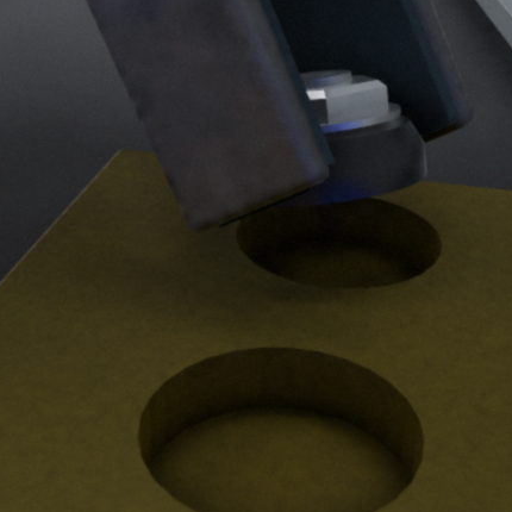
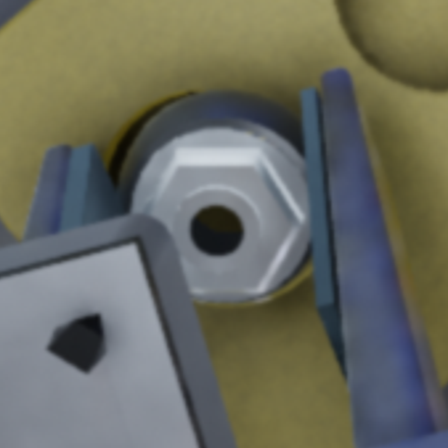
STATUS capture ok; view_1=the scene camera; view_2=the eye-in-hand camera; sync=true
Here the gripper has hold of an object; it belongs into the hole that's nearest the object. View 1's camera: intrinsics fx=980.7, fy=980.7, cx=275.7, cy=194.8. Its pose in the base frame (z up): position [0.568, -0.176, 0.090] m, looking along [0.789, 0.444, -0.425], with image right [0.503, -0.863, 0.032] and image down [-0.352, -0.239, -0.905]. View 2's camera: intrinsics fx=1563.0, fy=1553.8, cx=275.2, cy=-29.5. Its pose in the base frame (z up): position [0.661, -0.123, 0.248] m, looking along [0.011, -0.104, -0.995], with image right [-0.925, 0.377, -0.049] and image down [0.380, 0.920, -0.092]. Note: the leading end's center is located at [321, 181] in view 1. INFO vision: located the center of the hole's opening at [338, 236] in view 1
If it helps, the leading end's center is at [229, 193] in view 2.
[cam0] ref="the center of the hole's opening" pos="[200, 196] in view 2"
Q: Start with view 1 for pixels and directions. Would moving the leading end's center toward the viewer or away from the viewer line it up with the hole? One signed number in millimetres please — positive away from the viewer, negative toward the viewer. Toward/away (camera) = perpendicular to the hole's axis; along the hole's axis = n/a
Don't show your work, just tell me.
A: +4

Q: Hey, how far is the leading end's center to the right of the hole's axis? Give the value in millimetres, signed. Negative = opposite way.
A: -3

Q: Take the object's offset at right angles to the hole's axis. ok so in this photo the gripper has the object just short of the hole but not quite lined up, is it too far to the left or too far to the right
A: too far to the left
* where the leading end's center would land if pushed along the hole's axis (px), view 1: [317, 247]

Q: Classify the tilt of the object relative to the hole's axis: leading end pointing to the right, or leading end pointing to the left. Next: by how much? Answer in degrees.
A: 9° right

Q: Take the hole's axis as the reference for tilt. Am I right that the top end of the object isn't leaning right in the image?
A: Yes

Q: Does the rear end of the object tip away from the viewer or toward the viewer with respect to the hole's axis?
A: away

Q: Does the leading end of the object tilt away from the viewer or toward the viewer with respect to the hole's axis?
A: toward
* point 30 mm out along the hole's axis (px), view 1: [351, 41]
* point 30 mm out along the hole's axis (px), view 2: [177, 208]
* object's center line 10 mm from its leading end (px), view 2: [221, 217]
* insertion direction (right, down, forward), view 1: [-0.03, 0.90, 0.42]
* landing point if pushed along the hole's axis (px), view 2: [235, 189]
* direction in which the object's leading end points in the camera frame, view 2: [0.08, -0.18, 0.98]

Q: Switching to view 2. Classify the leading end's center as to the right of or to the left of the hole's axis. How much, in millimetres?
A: 5 mm right

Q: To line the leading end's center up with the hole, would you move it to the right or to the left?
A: left
